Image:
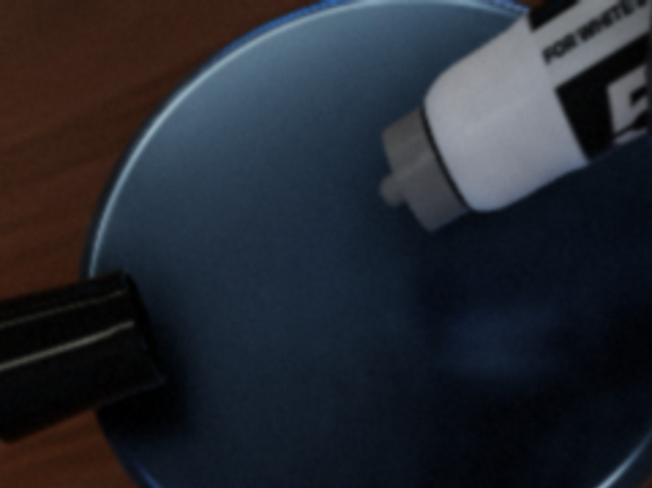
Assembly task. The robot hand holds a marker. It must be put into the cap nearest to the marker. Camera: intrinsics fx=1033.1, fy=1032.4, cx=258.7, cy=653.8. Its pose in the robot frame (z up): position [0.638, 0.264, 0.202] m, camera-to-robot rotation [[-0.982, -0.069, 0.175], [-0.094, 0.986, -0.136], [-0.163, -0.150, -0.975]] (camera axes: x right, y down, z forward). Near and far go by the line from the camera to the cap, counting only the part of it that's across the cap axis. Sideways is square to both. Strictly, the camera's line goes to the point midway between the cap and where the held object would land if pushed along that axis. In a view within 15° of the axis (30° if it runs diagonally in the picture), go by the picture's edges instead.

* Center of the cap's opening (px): (144, 325)
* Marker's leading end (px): (381, 197)
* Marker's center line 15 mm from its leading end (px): (494, 129)
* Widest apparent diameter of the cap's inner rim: 112 px
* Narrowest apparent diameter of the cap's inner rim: 13 px
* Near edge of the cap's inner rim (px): (138, 329)
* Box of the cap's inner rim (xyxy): [125, 271, 162, 378]
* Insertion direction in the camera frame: [-0.95, 0.28, 0.11]
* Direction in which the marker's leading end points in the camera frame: [-0.82, 0.32, 0.47]
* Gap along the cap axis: 34 mm
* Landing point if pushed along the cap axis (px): (126, 284)
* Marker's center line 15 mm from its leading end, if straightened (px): (501, 157)
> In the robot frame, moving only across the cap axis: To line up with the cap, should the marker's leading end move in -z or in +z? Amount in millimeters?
6 mm -z
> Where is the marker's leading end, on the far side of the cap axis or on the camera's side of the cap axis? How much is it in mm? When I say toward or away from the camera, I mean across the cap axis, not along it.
Unclear from this view: probably between 10 mm to the camera's side and 3 mm to the far side. I'd look again from closer, or from another side.
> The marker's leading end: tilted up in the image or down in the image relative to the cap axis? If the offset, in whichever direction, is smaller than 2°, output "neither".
Down
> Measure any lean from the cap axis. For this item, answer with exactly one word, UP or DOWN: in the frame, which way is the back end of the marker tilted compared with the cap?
UP
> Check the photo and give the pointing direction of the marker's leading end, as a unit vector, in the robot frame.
[0.87, 0.33, -0.38]
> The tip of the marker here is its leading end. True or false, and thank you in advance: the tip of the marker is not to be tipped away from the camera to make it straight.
True
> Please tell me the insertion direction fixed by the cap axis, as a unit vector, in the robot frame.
[0.94, 0.35, 0.00]
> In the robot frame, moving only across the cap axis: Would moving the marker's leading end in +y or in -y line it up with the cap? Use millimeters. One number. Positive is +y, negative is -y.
+2
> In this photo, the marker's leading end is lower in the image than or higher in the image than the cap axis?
Higher
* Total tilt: 22.3°
